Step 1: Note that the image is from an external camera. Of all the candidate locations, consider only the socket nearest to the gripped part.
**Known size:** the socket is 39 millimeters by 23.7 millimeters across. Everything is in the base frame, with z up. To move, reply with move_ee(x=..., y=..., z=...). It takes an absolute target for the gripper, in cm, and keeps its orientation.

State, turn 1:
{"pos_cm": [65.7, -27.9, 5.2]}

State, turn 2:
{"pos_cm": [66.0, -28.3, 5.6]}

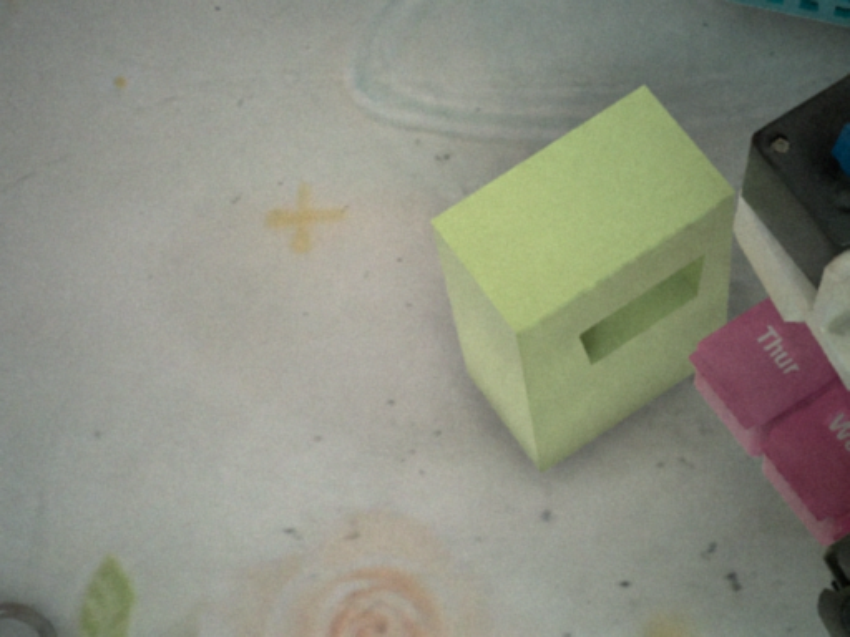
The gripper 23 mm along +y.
move_ee(x=66.0, y=-26.0, z=5.6)
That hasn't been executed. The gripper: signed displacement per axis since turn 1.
[0.3, -0.4, 0.4]
